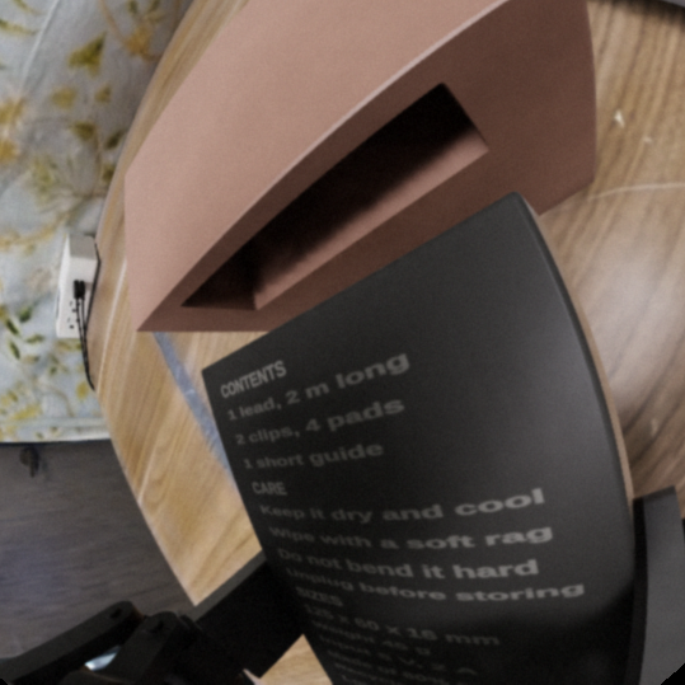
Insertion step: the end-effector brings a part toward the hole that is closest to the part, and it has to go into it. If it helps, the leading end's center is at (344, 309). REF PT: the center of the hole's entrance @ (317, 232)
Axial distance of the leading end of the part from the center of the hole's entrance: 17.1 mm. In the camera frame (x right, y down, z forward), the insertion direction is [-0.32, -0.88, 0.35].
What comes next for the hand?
Swing the part's rear end 5 deg closer to the camera, pivoting on its leading end. Roll it 3 deg clockwise, as seen from its rear end. Move the part 2.2 mm farther from the camera. Then slide it straight in.
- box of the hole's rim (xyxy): [179, 80, 491, 310]
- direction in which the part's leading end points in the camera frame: [-0.32, -0.91, 0.28]
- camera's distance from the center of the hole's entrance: 7.0 cm
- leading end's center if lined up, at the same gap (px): (346, 312)
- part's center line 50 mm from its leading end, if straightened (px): (439, 574)
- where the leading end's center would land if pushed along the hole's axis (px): (315, 227)
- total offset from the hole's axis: 2.2 mm
